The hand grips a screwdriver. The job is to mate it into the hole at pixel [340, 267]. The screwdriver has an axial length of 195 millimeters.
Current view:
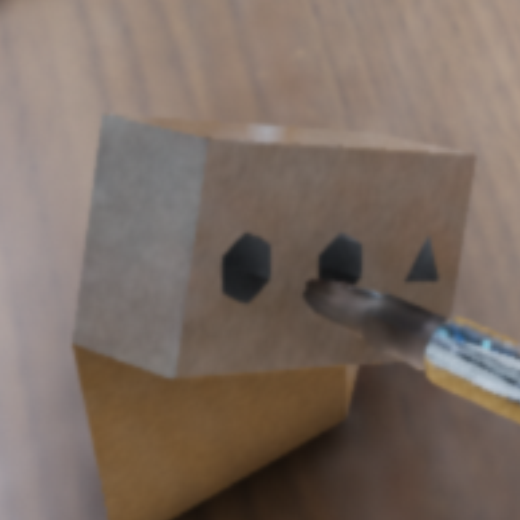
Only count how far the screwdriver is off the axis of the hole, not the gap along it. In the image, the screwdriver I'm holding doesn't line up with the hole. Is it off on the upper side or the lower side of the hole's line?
lower
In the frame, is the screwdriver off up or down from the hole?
down
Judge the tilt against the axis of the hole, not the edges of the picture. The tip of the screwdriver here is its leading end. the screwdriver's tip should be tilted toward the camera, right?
yes
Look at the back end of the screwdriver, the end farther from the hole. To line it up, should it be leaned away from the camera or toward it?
Away
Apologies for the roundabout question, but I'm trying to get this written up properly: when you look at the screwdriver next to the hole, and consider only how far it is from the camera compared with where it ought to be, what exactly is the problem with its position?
It's too close to the camera
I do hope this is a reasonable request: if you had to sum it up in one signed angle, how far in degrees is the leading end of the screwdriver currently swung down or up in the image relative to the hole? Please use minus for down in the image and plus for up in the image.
+5°
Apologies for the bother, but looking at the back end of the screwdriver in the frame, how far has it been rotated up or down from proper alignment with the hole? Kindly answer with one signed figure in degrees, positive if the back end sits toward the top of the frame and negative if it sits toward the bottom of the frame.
-5°
